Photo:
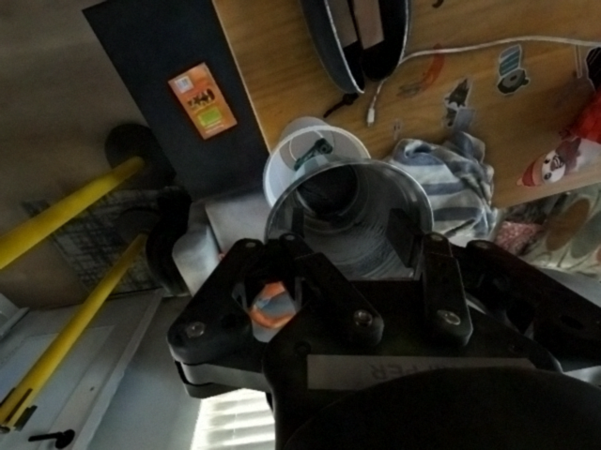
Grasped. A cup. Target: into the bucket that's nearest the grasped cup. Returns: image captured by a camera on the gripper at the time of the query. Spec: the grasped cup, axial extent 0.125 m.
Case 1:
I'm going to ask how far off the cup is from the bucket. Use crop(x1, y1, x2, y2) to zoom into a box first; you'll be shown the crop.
crop(150, 60, 410, 320)
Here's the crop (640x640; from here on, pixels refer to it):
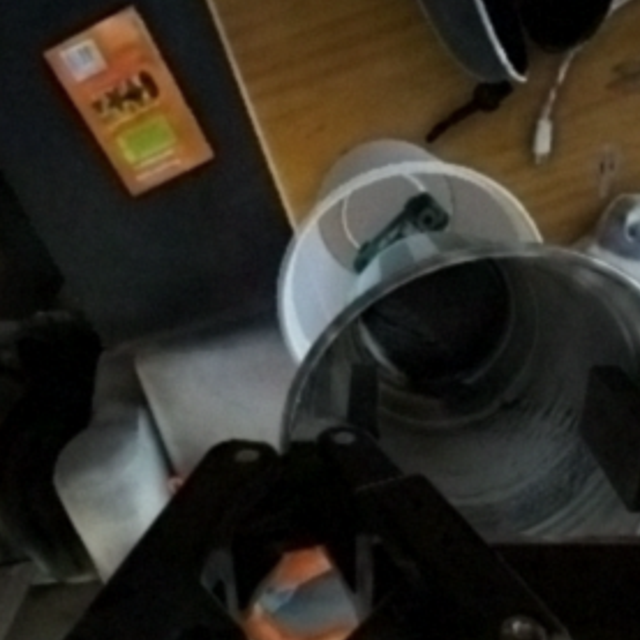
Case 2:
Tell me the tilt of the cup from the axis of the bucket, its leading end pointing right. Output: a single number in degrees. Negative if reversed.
1
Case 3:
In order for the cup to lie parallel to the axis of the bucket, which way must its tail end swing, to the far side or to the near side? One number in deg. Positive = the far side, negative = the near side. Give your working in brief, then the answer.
Leading end at (430,309)
50 mm back along its center line: (444,350)
If it were straight, that would be at (451,368)
The difference has a component of 18.9 px to the near side
At about 2.47 px/mm, that's 18.9 / 2.47 = 7.7 mm
Its tail end leans asin(7.7 / 50) = 9° that way, so its leading end points to the far side
Answer: 9
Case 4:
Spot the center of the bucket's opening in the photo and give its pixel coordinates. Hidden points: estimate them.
(414,307)
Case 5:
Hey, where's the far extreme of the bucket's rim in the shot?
(449,407)
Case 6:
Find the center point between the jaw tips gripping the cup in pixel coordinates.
(478,390)
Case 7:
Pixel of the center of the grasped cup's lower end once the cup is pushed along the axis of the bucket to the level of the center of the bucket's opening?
(428,305)
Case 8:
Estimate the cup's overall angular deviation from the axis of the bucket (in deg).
9°
